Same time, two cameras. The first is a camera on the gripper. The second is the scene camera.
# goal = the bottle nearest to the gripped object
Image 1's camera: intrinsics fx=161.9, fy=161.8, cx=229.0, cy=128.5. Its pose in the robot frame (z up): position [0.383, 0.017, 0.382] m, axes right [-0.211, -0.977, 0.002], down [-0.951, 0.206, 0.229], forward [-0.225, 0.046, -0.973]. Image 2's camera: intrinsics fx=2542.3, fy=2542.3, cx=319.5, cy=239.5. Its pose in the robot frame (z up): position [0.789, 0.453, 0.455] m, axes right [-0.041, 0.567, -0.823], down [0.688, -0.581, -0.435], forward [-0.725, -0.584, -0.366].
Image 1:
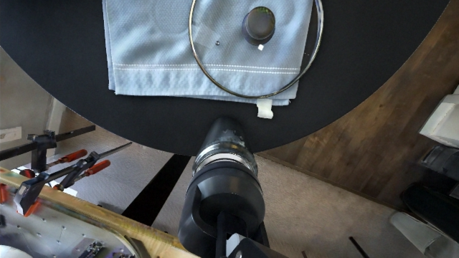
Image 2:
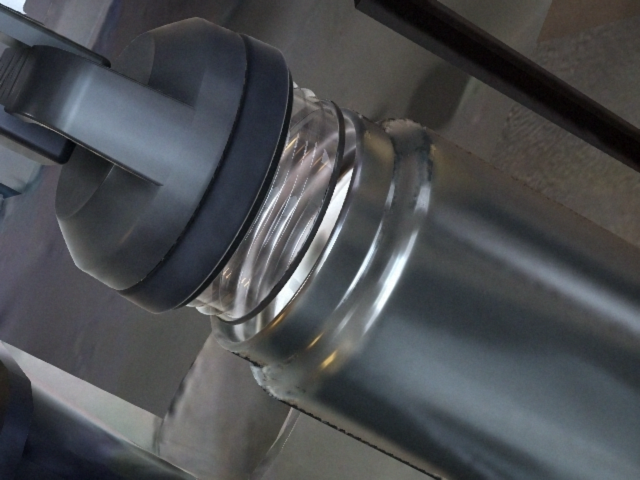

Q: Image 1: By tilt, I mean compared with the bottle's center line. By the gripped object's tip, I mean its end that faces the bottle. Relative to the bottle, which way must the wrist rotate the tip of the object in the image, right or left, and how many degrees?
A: Right, 2 degrees
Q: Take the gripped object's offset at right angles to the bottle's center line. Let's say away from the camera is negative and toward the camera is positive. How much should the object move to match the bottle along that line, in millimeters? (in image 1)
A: +3.3 mm
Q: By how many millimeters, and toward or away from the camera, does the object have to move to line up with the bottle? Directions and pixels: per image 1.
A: 3.3 mm toward the camera.
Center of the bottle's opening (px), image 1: (224, 181)
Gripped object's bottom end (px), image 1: (224, 184)
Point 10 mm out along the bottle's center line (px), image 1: (224, 185)
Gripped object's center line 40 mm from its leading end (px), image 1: (224, 208)
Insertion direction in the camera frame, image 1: [0.00, -0.23, 0.97]
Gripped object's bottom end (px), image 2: (281, 214)
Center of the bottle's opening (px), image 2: (283, 226)
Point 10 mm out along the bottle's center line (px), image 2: (253, 210)
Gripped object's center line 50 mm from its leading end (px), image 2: (123, 134)
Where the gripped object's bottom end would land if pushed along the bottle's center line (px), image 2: (286, 216)
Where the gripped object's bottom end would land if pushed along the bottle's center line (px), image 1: (224, 183)
